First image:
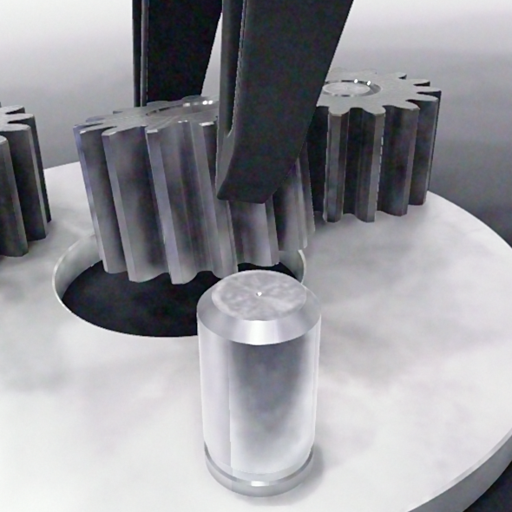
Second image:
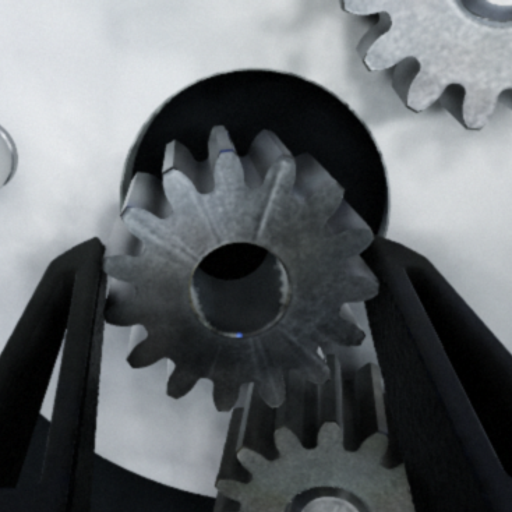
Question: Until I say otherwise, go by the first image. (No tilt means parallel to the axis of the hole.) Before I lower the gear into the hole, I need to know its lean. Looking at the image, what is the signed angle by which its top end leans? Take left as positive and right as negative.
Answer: 6°
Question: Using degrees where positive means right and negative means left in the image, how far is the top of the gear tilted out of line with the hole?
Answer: -6°
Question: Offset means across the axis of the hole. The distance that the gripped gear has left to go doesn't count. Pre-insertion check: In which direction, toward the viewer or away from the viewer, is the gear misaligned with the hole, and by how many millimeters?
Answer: Toward the viewer, 1.3 mm
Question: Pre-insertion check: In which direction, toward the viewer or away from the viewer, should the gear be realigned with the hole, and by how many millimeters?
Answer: Away from the viewer, 1.3 mm
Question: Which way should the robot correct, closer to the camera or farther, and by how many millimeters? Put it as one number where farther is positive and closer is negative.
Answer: +1.3 mm
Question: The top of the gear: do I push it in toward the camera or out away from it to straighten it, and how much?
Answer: In toward the camera, 9 degrees
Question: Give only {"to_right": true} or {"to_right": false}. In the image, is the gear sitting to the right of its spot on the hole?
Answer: {"to_right": true}
